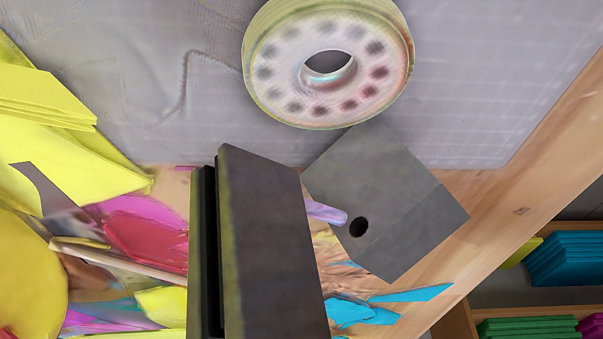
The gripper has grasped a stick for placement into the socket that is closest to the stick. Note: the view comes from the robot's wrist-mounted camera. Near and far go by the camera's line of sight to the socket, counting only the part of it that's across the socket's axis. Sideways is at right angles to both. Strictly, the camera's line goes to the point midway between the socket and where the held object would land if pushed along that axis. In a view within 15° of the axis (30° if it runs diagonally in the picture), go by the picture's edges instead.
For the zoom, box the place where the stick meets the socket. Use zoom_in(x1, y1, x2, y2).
zoom_in(290, 160, 390, 260)
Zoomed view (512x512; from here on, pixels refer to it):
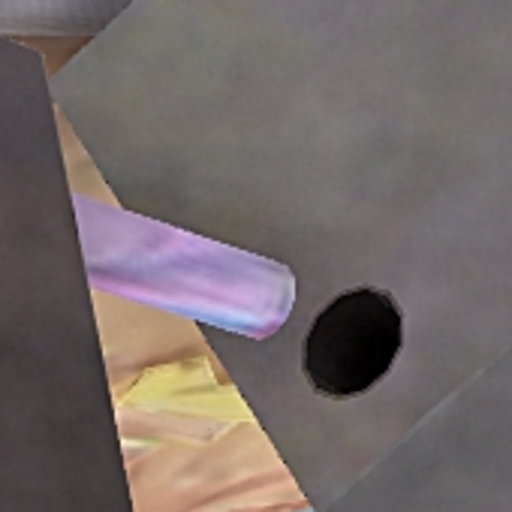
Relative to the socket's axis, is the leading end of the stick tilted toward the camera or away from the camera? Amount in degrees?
Toward, 5.0°
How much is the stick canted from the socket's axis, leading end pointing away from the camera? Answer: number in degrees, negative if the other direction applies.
-5.0
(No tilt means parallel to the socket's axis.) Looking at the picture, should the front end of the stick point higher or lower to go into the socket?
lower
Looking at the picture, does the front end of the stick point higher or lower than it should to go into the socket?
higher
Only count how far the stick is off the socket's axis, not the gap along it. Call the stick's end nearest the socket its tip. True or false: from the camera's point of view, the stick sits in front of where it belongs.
False
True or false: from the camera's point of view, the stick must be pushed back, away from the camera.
False
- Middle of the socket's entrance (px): (352, 342)
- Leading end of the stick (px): (267, 300)
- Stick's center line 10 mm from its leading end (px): (172, 269)
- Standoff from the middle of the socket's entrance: 6.8 mm
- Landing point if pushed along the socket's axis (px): (313, 333)
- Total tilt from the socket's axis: 13.3°
